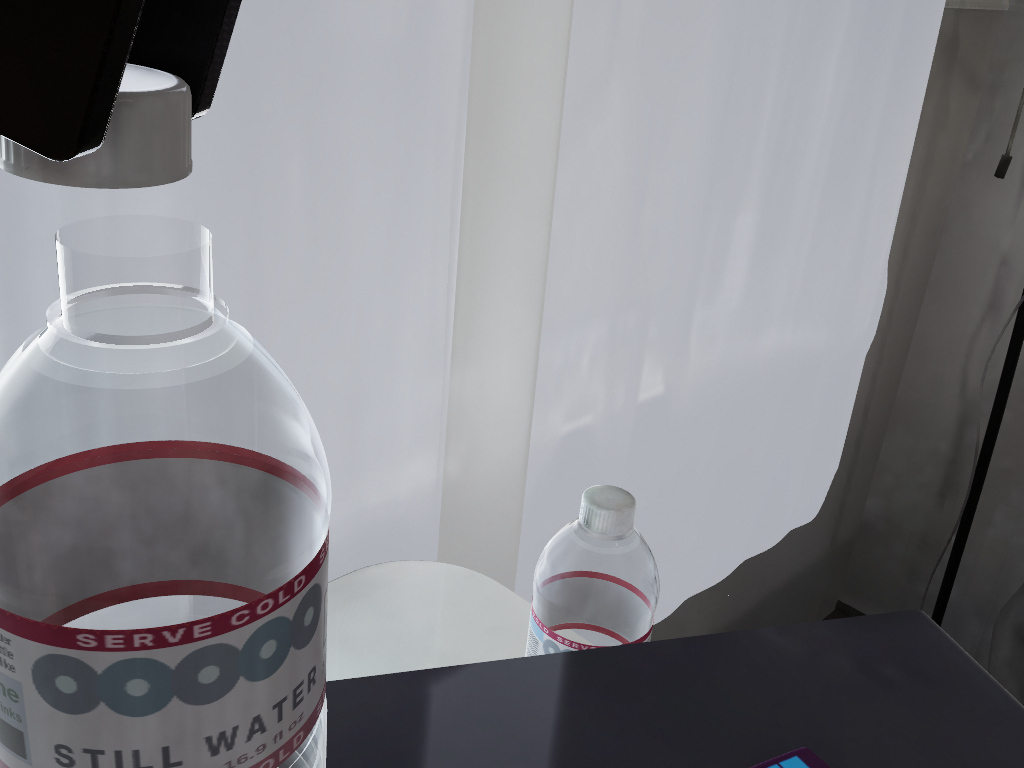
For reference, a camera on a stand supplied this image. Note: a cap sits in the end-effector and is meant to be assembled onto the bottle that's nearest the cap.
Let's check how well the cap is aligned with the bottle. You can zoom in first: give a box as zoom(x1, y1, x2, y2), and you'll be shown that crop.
zoom(0, 90, 340, 430)
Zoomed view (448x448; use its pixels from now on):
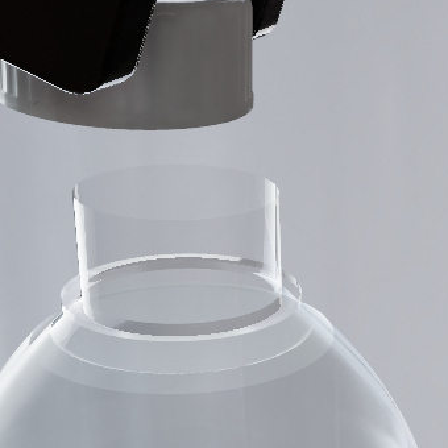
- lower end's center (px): (127, 95)
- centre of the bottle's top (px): (183, 287)
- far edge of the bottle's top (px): (180, 249)
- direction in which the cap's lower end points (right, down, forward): [-0.14, 0.90, 0.42]
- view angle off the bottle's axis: 69°
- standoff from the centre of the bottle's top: 26 mm
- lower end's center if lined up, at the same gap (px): (173, 84)
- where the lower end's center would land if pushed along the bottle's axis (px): (140, 307)
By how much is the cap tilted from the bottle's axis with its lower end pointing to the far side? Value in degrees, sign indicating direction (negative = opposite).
1
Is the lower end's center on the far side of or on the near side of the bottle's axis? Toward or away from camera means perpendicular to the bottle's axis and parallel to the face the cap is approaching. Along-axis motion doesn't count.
near side
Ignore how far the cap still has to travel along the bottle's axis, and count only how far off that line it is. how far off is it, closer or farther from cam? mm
closer, 6 mm
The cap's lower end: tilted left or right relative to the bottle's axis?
left
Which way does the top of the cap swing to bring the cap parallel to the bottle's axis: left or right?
left
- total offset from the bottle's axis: 8 mm
